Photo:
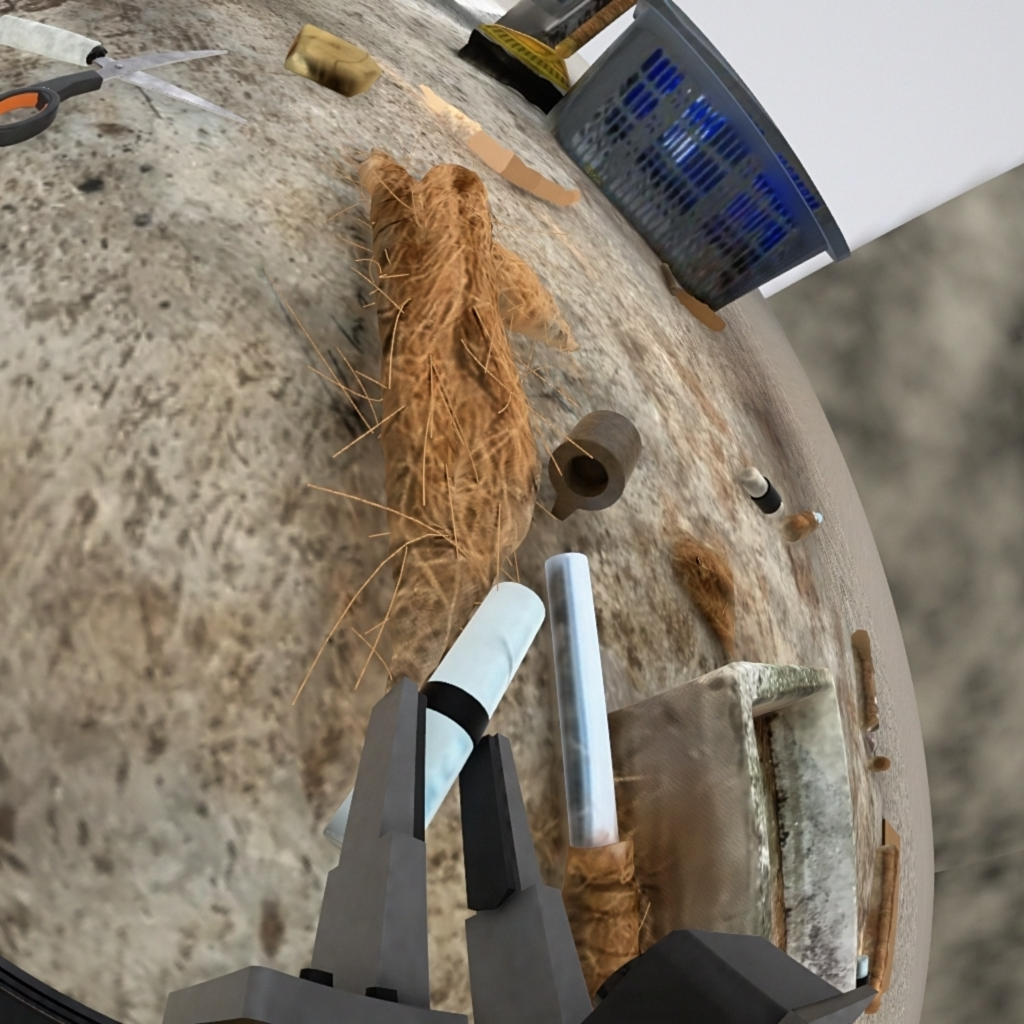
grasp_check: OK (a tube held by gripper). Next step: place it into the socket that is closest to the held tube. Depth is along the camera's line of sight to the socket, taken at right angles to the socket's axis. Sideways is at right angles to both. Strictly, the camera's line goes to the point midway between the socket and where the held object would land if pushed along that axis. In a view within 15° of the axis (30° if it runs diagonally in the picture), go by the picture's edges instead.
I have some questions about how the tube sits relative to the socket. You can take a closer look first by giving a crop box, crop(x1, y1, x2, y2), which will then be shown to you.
crop(310, 370, 790, 850)
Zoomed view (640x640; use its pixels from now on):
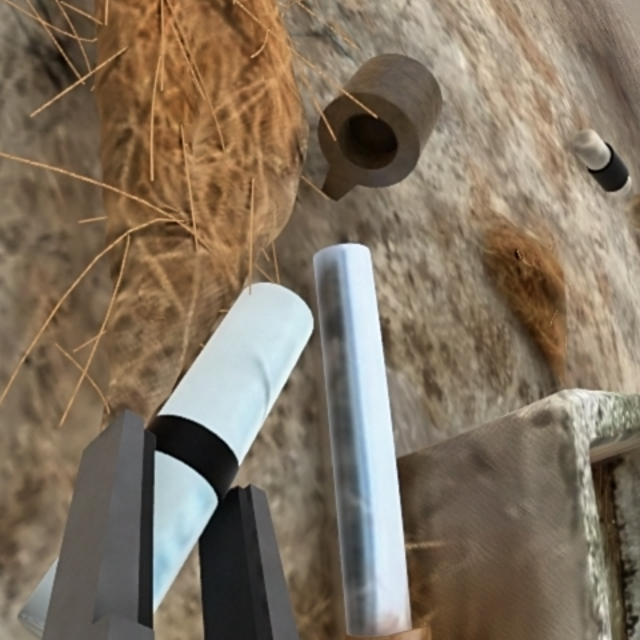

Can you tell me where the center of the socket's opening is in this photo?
(367, 142)

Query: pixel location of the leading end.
(276, 313)

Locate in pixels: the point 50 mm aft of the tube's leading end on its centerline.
(174, 478)

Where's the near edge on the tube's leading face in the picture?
(292, 290)

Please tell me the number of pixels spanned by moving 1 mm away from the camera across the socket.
2.5

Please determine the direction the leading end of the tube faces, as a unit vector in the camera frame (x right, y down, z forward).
[0.39, -0.51, 0.77]

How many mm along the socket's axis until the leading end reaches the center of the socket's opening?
86.5 mm

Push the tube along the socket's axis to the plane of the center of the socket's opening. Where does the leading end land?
(382, 144)

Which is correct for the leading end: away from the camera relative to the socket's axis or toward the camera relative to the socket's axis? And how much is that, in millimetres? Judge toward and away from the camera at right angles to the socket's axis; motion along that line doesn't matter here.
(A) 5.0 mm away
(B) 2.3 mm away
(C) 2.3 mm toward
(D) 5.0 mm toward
C

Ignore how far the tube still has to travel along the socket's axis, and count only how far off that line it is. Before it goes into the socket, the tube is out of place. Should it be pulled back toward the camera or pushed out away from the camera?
Pushed out
